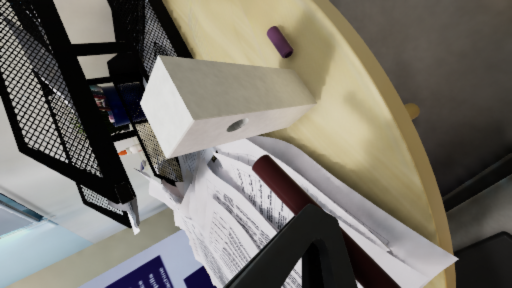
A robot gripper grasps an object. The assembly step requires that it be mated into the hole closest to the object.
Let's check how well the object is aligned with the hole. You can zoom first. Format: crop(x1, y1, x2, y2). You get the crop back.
crop(190, 70, 340, 220)
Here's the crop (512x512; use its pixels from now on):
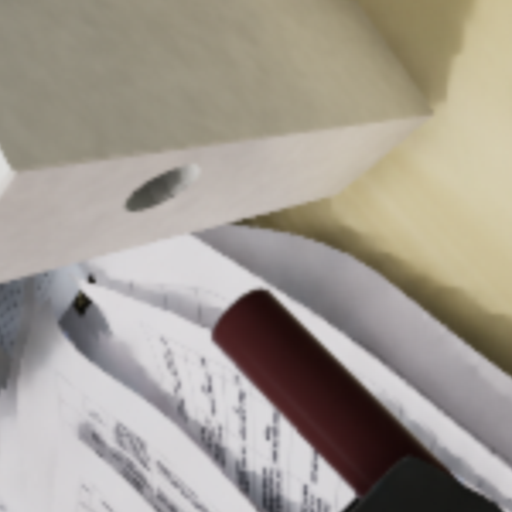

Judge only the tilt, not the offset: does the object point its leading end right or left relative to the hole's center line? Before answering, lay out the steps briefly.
Leading end at (233, 308)
20 mm back along its center line: (330, 407)
If it were straight, that would be at (303, 427)
The difference has a component of 32.7 px right
At about 7.02 px/mm, that's 32.7 / 7.02 = 4.7 mm
Its rear end leans asin(4.7 / 20) = 14° that way, so its leading end points left
Final answer: Left

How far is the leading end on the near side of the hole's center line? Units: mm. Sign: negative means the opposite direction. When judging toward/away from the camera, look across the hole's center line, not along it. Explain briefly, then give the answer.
Leading end at (233, 308), hole at (162, 188)
Gap along the axis ≈ 24.1 mm
Pushed straight in, it lands at (155, 176)
Its miss has a component of 14.5 px to the near side
Scale that way ≈ 2.08 px/mm
Offset = 14.5 / 2.08 = 7.0 mm
Final answer: 7.0

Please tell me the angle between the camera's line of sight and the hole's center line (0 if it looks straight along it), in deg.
71

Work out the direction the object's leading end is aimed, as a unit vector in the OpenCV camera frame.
[-0.68, -0.68, 0.27]

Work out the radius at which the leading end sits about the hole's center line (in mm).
6.9
